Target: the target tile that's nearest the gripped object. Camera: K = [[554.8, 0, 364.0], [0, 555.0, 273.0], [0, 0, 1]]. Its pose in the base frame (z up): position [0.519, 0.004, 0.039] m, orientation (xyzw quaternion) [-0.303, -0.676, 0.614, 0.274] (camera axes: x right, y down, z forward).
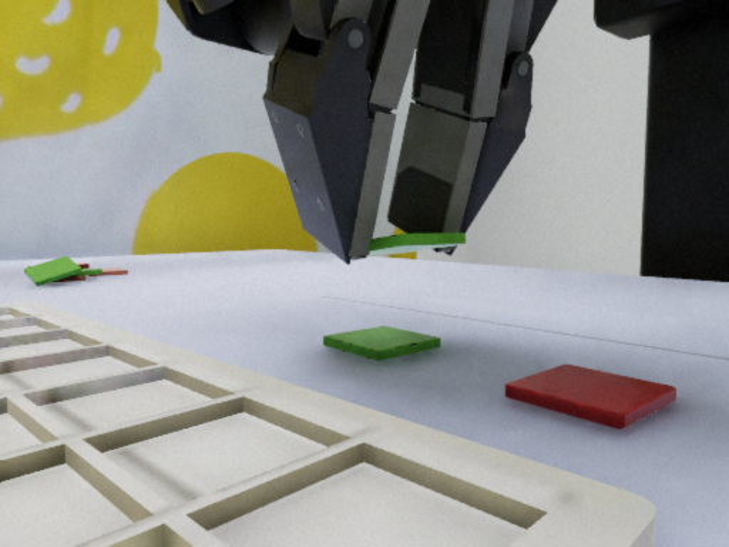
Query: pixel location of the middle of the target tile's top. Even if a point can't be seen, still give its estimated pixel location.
(381, 336)
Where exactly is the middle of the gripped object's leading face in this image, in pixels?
(401, 250)
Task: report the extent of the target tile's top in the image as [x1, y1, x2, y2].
[321, 325, 442, 351]
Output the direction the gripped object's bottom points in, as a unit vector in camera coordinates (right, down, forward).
[0.10, 1.00, -0.02]
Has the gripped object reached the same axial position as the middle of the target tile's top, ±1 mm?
No
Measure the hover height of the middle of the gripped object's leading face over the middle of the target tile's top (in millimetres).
27
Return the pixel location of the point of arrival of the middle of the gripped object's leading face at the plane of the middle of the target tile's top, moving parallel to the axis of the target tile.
(400, 346)
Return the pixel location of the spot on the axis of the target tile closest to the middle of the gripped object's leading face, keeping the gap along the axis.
(381, 247)
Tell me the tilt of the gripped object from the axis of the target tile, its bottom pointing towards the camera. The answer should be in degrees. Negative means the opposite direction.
7
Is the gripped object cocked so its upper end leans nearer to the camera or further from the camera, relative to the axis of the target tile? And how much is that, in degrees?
7° further
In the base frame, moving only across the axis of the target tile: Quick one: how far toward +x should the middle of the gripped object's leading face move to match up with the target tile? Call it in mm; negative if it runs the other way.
-6
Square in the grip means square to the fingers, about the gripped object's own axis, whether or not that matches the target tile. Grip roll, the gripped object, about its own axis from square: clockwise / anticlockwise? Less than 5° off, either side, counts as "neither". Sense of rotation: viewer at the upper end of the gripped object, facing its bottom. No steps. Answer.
Anticlockwise
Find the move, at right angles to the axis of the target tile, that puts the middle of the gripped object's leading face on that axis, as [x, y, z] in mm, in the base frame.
[-6.4, -12.4, 0.0]
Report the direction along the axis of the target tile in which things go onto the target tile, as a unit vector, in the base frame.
[0.00, 0.00, -1.00]
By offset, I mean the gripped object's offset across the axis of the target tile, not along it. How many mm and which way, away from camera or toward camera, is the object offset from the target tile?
13 mm toward the camera.
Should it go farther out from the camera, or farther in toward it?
Farther out from the camera, 13 mm.
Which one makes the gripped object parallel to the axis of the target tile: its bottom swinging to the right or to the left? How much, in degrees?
6° left
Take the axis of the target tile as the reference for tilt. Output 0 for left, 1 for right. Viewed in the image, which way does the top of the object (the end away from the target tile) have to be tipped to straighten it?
1
